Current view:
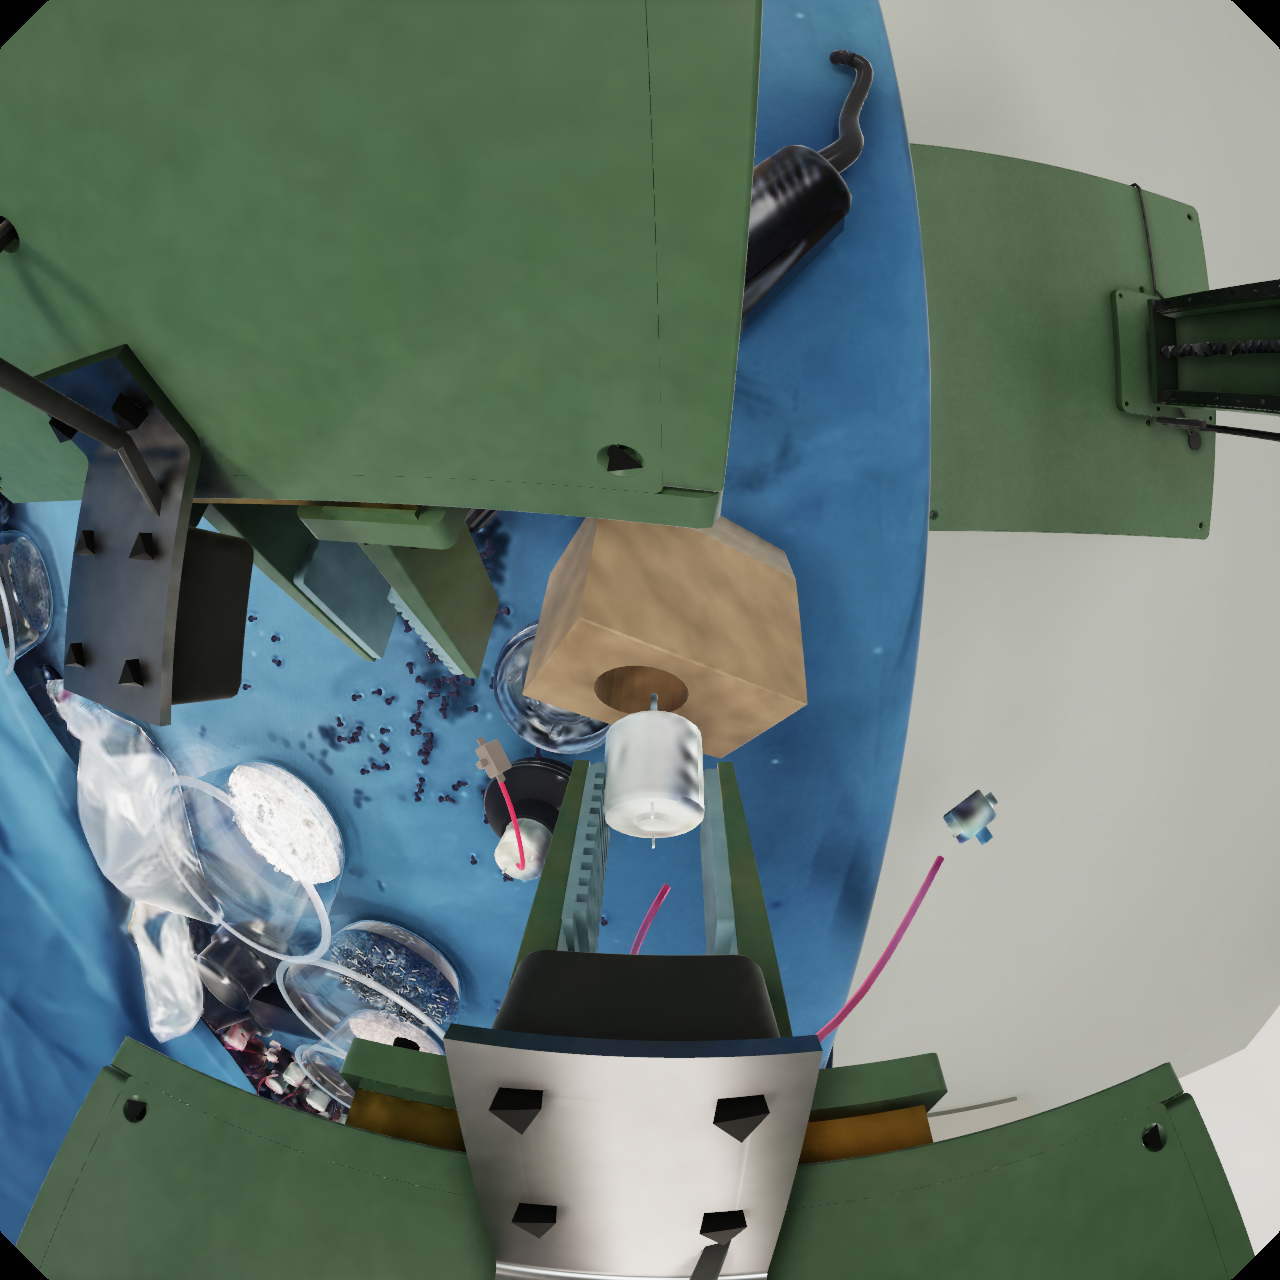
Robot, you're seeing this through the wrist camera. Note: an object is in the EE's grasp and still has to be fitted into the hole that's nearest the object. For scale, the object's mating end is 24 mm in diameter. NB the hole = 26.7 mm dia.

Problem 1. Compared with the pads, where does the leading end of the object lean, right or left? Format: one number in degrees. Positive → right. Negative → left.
-1
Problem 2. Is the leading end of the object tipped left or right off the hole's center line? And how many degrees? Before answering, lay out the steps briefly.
Leading end at (654, 695)
50 mm back along its center line: (652, 876)
If it were straight, that would be at (638, 881)
The difference has a component of 13.0 px right
At about 4.49 px/mm, that's 13.0 / 4.49 = 2.9 mm
Its back end leans asin(2.9 / 50) = 3° that way, so its leading end points left
So: left, 3 degrees
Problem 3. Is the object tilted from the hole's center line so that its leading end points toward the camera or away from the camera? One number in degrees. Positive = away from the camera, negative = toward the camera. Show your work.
If it were straight, the object would be seen about 59° from end-on
It's seen about 53° from end-on
Its back end leans 59 - 53 = 6° toward the camera, so its leading end points away from the camera
So: +6
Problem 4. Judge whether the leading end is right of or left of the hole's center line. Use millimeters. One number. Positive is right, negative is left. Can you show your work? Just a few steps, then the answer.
Leading end at (654, 695), hole at (641, 692)
Gap along the axis ≈ 5.5 mm
Pushed straight in, it lands at (655, 677)
Its miss has a component of 13.1 px right
Scale that way ≈ 3.64 px/mm
Offset = 13.1 / 3.64 = 3.6 mm
So: +3.6
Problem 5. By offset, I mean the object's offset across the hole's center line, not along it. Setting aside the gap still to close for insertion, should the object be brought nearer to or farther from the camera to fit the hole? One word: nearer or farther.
farther
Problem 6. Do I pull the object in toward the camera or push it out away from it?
Push it out away from the camera, 8.2 mm.
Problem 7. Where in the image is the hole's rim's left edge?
(593, 688)
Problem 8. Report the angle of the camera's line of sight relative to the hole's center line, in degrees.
59 degrees
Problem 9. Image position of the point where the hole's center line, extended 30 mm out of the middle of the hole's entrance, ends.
(631, 791)
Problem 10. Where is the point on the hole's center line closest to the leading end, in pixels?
(639, 709)
